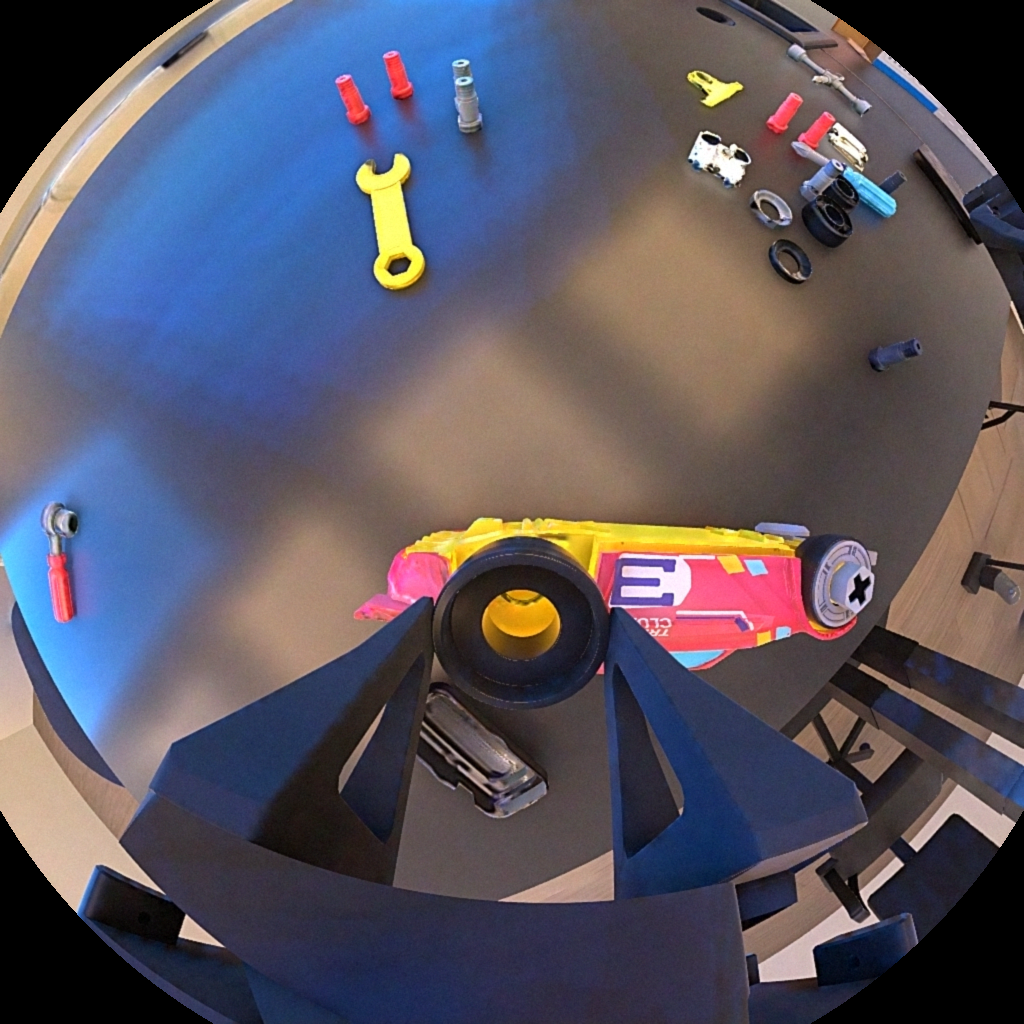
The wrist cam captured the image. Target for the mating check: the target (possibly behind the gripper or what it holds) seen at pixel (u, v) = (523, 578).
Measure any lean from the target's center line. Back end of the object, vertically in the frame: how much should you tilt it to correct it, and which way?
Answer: 6°, up
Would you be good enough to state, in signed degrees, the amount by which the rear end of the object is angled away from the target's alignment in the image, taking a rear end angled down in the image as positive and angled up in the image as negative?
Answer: +6°
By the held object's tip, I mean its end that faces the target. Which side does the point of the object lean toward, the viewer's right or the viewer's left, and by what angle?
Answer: The viewer's right, 2°
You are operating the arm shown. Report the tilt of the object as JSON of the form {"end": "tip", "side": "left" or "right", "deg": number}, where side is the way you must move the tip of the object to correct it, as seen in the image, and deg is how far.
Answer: {"end": "tip", "side": "left", "deg": 2}
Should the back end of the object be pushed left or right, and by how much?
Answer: Right, 2°
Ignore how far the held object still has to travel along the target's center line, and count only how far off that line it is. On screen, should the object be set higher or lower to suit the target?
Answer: higher
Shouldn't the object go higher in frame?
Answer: Yes
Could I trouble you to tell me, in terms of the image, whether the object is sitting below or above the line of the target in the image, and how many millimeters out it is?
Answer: Below, 4.6 mm
